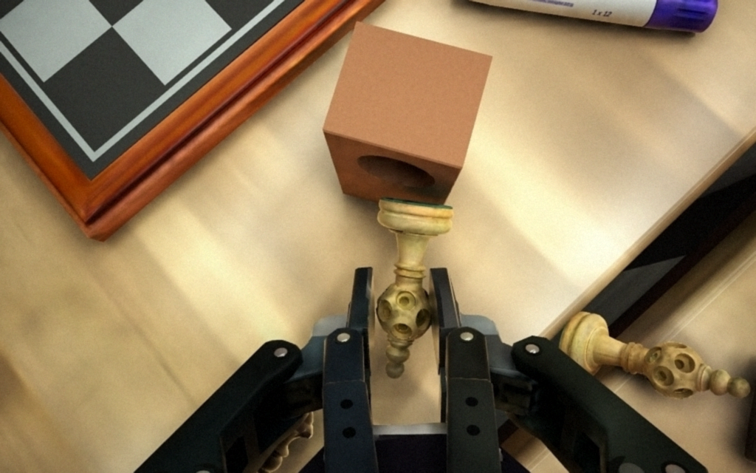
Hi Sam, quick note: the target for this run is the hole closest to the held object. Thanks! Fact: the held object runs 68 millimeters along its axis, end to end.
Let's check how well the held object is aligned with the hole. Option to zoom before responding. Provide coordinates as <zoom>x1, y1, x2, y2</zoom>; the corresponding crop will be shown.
<zoom>280, 100, 630, 450</zoom>
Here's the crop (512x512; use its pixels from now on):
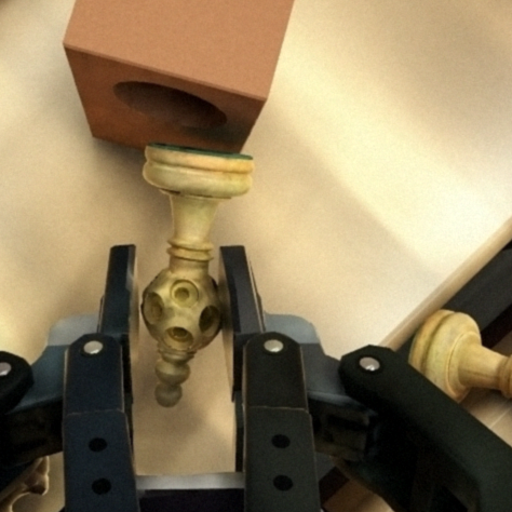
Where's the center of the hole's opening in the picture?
x=168, y=105
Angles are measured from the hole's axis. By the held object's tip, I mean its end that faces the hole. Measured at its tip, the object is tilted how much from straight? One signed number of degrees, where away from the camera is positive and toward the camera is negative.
-14°
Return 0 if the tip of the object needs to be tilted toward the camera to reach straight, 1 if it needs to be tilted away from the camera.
1
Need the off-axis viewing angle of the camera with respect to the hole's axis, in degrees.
74 deg
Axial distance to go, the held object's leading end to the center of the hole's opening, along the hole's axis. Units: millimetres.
5.2 mm
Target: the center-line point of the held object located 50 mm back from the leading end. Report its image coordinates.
x=176, y=340
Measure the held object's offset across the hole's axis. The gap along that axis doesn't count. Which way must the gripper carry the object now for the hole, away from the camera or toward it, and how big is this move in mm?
Toward the camera, 11.8 mm.
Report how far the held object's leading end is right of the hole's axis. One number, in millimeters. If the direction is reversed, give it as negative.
+10.4
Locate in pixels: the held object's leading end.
x=200, y=148
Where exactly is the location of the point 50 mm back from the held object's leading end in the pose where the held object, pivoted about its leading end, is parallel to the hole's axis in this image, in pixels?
x=146, y=341
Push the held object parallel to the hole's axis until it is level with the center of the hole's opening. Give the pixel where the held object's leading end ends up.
x=205, y=129
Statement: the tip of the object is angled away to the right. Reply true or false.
false
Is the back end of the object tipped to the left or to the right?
right
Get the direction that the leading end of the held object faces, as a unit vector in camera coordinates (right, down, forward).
[0.12, -0.99, -0.09]
